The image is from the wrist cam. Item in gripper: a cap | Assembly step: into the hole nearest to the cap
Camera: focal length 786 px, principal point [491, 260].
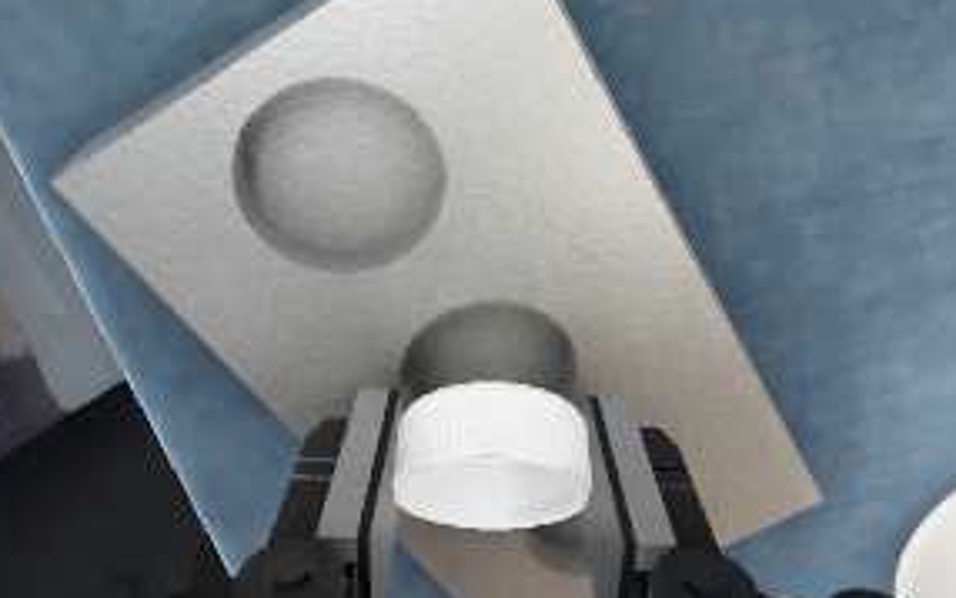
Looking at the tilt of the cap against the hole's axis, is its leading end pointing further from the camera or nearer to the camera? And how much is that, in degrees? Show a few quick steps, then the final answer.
Leading end at [492, 420]
10 mm back along its center line: [491, 476]
If it were straight, that would be at [498, 461]
The difference has a component of 18.4 px further from the camera
At about 4.63 px/mm, that's 18.4 / 4.63 = 4.0 mm
Its back end leans asin(4.0 / 10) = 24° that way, so its leading end points nearer to the camera
Final answer: nearer, 24°

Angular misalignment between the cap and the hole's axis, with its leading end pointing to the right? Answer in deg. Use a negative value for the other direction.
8
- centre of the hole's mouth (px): [489, 377]
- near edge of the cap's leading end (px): [479, 376]
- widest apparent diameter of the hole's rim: 179 px
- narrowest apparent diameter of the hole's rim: 144 px
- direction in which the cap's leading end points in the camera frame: [0.01, -0.80, 0.60]
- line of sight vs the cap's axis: 64°
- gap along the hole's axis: 12.2 mm
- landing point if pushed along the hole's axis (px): [486, 377]
